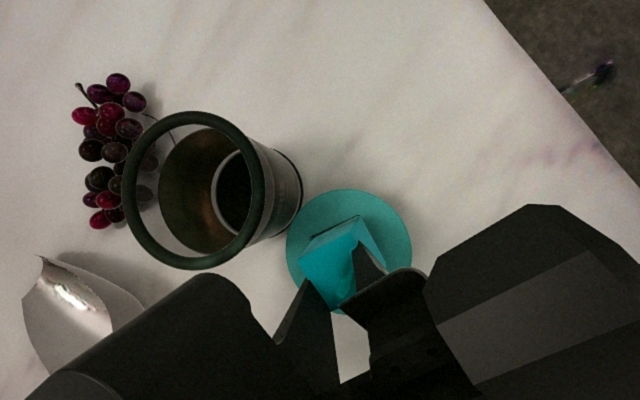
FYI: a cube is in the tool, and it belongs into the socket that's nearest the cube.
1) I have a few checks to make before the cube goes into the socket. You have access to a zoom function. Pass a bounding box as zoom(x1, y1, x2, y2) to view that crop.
zoom(260, 170, 430, 340)
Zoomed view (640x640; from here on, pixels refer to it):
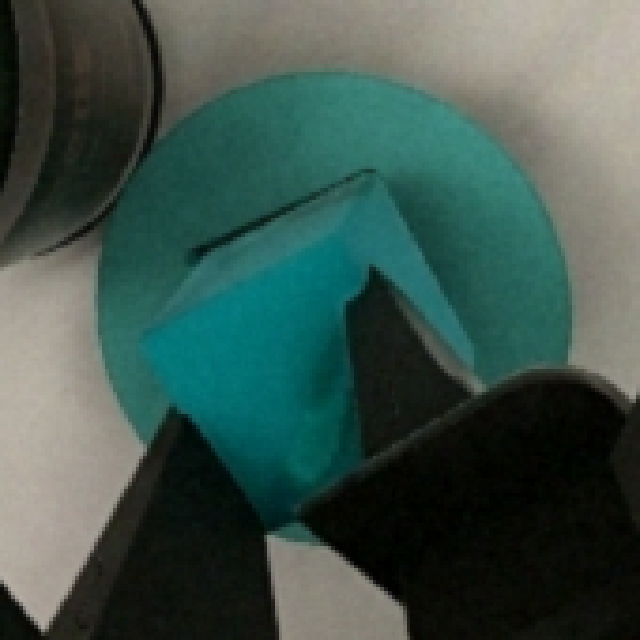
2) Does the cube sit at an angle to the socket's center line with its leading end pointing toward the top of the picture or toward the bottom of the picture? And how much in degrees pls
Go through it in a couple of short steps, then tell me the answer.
Leading end at (336,304)
30 mm back along its center line: (297,364)
If it were straight, that would be at (318,340)
The difference has a component of 26.3 px toward the bottom of the picture
At about 6.2 px/mm, that's 26.3 / 6.2 = 4.2 mm
Its back end leans asin(4.2 / 30) = 8° that way, so its leading end points toward the top of the picture
Final answer: Up, 8°
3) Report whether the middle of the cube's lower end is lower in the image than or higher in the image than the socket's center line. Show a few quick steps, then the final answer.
Leading end at (336,304), socket at (323,309)
Gap along the axis ≈ 9.0 mm
Pushed straight in, it lands at (340,295)
Its miss has a component of 15.1 px toward the top of the picture
Scale that way ≈ 5.06 px/mm
Offset = 15.1 / 5.06 = 3.0 mm
Final answer: Higher
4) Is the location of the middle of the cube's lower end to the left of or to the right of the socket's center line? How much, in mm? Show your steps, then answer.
Leading end at (336,304), socket at (323,309)
Gap along the axis ≈ 9.0 mm
Pushed straight in, it lands at (340,295)
Its miss has a component of 17.1 px to the right
Scale that way ≈ 5.08 px/mm
Offset = 17.1 / 5.08 = 3.4 mm
Final answer: Right, 3.4 mm
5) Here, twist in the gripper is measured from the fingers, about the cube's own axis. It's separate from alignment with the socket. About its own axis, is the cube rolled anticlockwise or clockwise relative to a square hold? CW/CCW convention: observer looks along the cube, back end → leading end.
Clockwise
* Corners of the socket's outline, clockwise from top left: (183,253), (374,165), (471,368), (273,450)
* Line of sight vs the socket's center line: 13°
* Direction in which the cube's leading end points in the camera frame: [0.30, -0.15, 0.94]
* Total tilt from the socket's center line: 10°
